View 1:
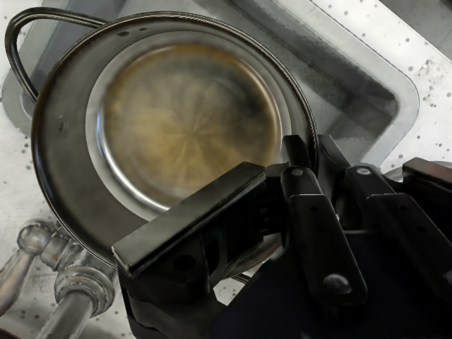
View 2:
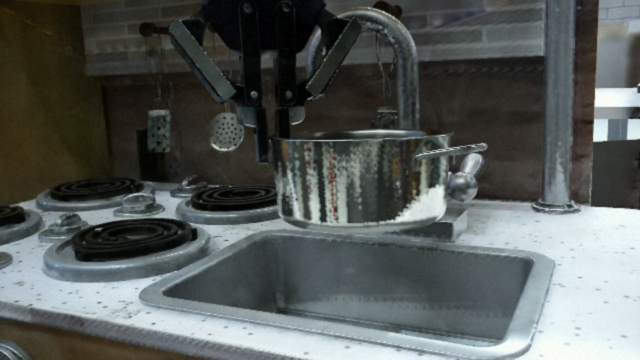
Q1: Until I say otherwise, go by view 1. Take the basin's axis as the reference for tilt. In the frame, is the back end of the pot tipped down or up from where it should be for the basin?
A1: down
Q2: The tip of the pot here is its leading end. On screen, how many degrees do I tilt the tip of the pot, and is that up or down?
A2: 4°, down
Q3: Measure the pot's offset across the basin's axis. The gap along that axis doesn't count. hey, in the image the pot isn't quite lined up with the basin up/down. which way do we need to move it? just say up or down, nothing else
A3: up
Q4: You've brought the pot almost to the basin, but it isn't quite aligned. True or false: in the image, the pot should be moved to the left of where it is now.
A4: False
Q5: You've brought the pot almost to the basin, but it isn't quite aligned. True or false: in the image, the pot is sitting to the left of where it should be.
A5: True
